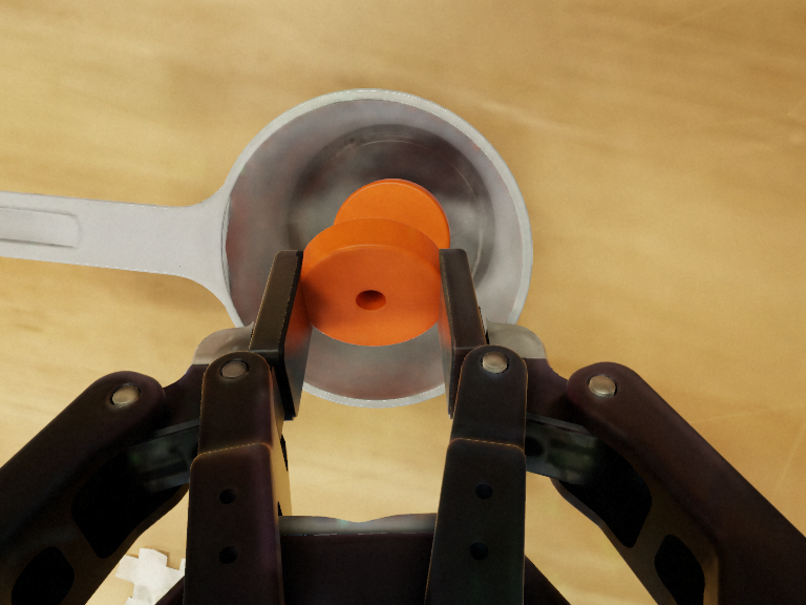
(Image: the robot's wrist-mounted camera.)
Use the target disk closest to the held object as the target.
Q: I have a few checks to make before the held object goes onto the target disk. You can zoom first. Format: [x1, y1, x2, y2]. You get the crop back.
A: [250, 120, 500, 370]
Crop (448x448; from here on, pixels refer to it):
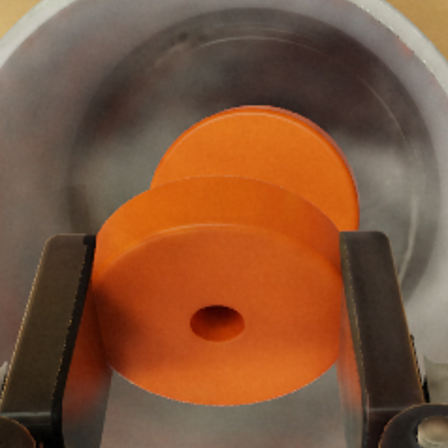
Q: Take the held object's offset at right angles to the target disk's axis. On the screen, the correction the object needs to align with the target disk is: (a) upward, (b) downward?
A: (a) upward
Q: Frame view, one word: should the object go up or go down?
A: up
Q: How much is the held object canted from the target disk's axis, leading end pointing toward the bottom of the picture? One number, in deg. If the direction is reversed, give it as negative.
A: -33.6
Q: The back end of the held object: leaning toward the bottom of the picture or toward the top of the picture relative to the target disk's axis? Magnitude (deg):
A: 33.6° down
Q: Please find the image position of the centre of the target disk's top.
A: (251, 217)
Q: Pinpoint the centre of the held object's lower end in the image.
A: (221, 272)
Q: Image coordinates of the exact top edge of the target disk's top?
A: (251, 107)
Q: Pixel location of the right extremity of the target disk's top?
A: (360, 219)
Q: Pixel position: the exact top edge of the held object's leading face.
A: (217, 172)
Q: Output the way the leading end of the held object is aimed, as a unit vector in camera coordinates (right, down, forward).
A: [-0.02, -0.75, 0.66]
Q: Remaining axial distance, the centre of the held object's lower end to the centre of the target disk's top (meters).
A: Hard to tell when looking along the axis: probably 0.0300 to 0.0500 m. A look from the side would settle it.
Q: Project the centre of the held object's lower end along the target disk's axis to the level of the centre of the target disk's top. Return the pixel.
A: (249, 231)
